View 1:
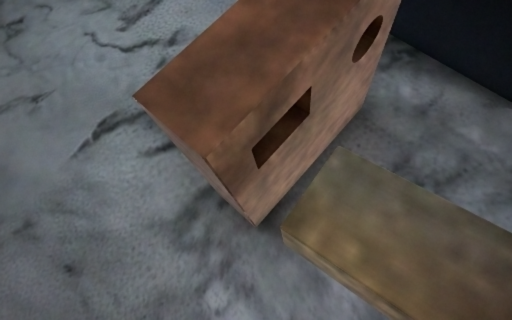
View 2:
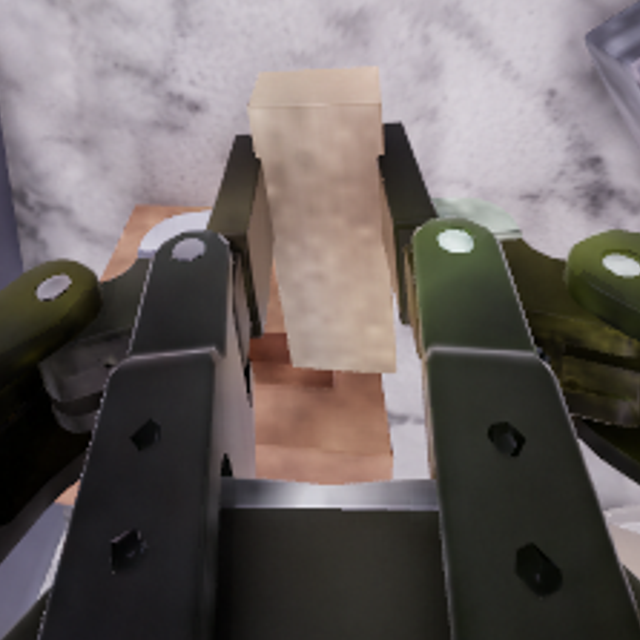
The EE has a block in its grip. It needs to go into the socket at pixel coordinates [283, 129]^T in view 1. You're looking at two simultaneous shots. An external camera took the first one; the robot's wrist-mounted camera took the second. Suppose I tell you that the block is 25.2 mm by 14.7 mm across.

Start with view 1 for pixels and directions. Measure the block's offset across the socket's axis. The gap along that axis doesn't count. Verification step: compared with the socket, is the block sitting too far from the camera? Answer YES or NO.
NO
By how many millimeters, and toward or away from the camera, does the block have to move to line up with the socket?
18.6 mm away from the camera.
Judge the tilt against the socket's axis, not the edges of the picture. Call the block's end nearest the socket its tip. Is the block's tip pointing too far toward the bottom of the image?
Yes
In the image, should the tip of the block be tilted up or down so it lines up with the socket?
up
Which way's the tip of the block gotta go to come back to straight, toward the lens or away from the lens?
Toward
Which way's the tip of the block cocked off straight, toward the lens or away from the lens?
Away
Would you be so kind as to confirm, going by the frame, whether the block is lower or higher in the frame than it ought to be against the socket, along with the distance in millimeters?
Lower, 10.4 mm
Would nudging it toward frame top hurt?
No
